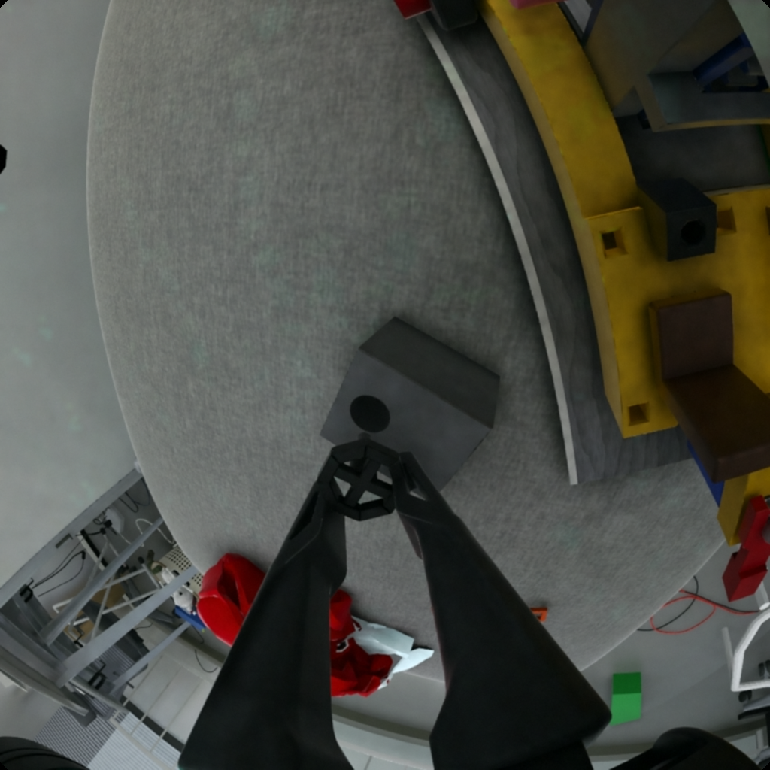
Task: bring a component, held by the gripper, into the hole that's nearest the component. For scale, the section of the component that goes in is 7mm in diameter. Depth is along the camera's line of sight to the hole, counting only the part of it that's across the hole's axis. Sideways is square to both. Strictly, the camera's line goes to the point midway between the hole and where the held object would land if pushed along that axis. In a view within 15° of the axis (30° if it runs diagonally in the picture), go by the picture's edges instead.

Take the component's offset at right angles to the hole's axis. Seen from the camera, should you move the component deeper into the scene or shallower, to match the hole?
Shallower
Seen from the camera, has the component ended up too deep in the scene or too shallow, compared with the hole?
Too deep
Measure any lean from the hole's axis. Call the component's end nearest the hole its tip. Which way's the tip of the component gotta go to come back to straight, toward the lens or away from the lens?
Toward
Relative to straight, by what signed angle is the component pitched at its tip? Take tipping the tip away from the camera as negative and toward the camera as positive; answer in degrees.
-20°
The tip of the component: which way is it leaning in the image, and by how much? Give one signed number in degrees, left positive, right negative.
13°
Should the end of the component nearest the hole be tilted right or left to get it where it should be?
right
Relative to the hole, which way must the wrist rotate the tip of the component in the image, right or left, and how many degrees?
Right, 13 degrees
